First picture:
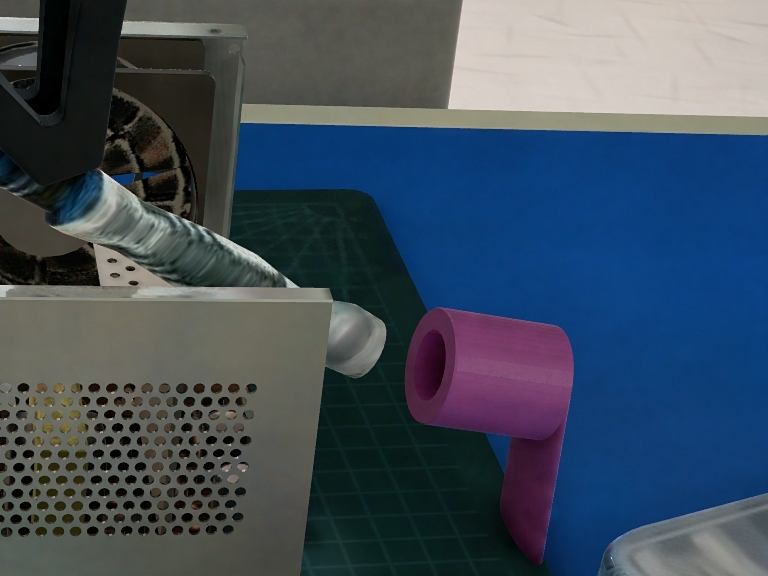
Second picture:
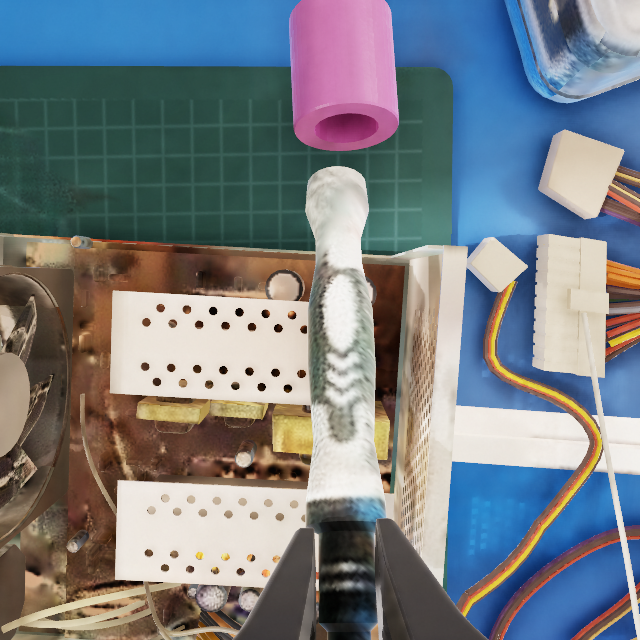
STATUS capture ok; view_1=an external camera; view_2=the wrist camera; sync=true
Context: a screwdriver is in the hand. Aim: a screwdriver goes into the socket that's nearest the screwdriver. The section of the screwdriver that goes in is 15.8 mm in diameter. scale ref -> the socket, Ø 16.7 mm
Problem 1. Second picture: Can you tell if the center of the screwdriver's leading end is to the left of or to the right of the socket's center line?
left
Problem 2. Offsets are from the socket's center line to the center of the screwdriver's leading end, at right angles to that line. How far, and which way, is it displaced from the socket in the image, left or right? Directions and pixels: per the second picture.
3 mm left
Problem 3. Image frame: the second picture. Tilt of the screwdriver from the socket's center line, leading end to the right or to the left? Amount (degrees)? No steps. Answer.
1.2° right
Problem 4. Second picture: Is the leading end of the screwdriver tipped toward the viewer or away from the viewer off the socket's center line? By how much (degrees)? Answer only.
17.7° away
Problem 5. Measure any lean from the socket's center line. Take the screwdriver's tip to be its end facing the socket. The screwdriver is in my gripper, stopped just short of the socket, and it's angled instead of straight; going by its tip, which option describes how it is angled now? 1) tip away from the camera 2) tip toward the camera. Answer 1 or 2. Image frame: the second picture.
1
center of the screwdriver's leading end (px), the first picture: [367, 349]
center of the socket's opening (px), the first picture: [429, 365]
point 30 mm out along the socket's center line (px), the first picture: [310, 347]
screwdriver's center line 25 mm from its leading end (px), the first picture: [281, 305]
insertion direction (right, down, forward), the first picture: [0.91, 0.14, 0.40]
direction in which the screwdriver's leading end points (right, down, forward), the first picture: [0.78, 0.41, 0.48]
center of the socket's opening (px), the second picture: [346, 129]
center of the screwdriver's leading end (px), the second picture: [336, 183]
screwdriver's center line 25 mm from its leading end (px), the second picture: [338, 267]
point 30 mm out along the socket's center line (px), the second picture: [352, 240]
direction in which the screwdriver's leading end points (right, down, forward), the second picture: [-0.01, -0.90, 0.44]
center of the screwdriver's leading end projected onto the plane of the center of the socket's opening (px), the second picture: [333, 129]
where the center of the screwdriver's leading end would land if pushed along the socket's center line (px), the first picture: [425, 358]
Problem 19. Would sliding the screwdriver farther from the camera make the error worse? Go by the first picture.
Yes
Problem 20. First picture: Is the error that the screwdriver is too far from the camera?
Yes
